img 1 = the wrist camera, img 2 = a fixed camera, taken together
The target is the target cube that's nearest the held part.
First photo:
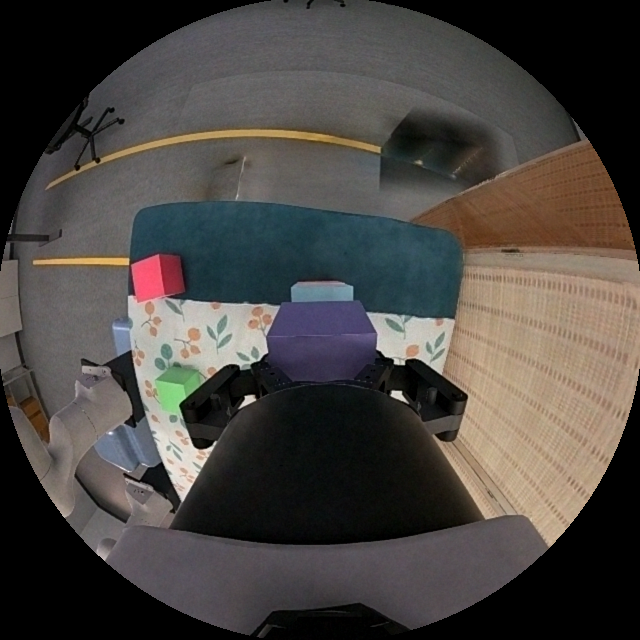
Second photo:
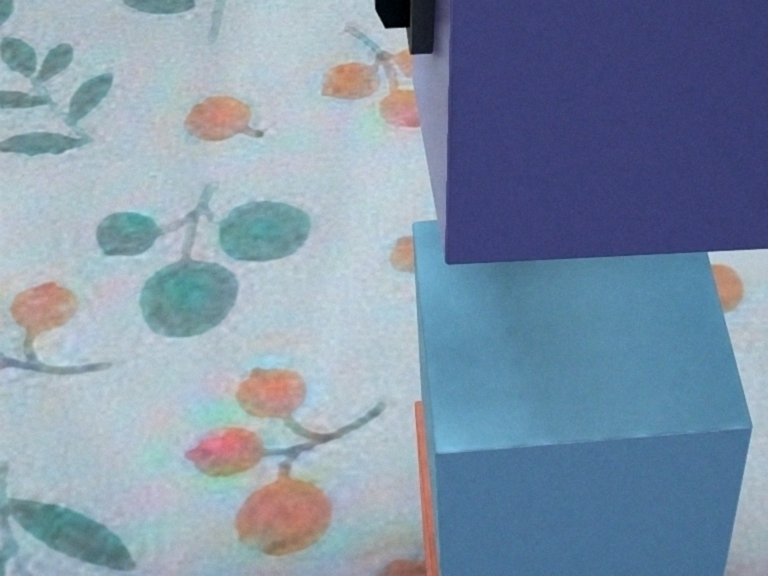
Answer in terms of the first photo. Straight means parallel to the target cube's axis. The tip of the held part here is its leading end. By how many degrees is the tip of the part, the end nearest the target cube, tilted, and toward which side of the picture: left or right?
3.3° to the right
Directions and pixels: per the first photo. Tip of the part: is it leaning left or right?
Right.
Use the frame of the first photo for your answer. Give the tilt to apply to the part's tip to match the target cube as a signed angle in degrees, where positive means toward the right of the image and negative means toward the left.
-3.3°
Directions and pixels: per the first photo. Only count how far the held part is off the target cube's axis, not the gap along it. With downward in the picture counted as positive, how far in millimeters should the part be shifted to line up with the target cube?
-10 mm
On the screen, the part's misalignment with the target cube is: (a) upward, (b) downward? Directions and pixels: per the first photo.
(b) downward
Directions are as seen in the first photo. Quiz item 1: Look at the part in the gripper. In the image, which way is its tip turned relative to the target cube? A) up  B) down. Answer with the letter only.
A
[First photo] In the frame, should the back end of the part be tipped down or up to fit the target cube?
up
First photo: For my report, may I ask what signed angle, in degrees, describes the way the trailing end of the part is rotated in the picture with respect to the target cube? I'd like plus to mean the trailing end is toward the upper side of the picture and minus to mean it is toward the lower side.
-10.5°
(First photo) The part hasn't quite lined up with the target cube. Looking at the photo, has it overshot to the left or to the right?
It has overshot to the left.
